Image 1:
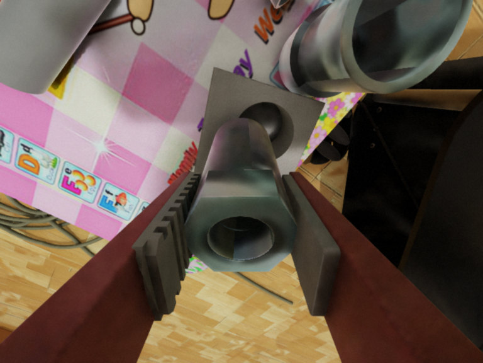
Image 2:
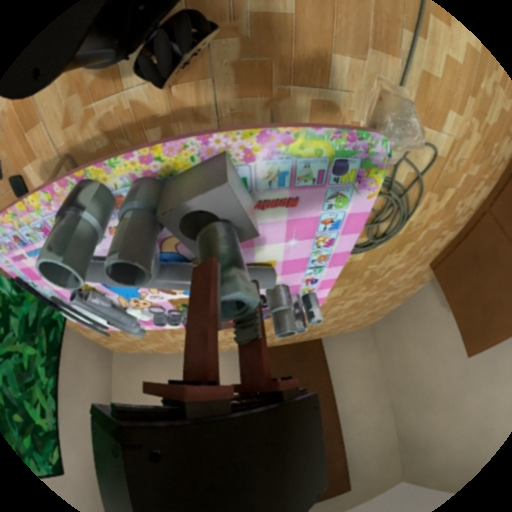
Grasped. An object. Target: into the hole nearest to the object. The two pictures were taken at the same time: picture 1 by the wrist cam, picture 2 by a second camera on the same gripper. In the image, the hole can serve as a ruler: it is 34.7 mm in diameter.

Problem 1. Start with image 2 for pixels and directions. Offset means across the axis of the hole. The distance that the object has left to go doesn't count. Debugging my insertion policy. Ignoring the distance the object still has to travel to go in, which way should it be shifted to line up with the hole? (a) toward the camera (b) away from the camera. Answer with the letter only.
a

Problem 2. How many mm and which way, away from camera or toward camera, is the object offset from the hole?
5 mm away from the camera.

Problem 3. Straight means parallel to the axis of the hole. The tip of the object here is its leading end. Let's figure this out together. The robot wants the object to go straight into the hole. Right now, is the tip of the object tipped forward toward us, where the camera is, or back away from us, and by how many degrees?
Back away from us, 6.3 degrees.

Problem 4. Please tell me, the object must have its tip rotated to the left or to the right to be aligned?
To the right.

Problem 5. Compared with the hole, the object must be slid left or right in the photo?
Left

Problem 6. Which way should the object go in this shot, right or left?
It should go left.
